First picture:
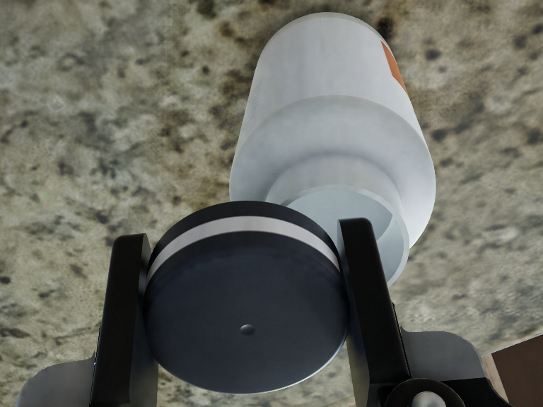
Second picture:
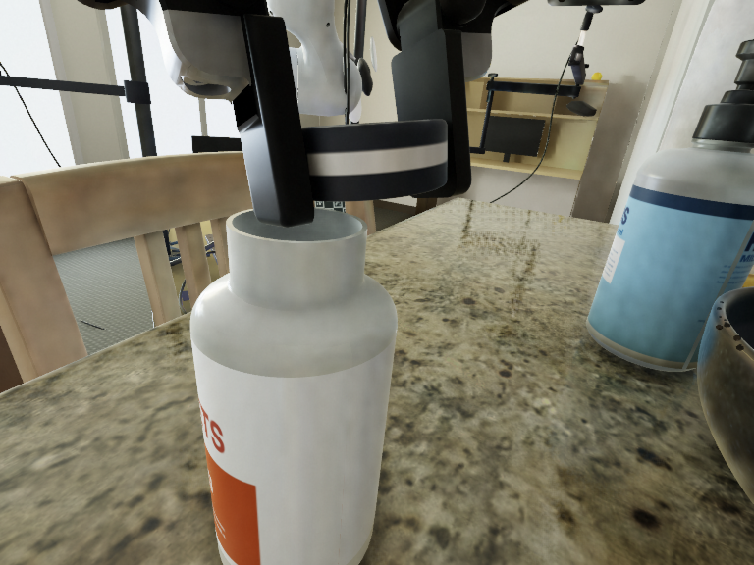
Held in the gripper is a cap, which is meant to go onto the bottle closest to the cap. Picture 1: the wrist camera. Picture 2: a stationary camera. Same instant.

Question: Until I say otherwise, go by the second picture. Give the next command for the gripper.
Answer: Swing the cap's back end 8 degrees to the right, pivoting on its leading end. Shift the cap 16 mm to the left and 10 mm nearer to the camera. Then guide it straight on.
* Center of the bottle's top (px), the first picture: (334,249)
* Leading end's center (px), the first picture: (245,278)
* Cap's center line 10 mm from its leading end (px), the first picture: (246,313)
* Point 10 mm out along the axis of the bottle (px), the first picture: (335,278)
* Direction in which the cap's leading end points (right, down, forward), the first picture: [-0.06, -0.58, 0.82]
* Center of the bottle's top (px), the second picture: (299,221)
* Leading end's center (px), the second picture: (366,185)
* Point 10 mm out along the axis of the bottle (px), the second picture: (299,177)
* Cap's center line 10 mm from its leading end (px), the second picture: (363,143)
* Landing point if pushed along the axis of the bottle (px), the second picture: (364,215)
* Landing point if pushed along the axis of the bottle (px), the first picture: (248,256)
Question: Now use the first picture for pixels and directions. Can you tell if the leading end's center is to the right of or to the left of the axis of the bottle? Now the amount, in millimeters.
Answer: Left, 18 mm
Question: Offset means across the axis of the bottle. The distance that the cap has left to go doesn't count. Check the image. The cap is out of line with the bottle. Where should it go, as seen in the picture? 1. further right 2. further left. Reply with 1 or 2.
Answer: 1
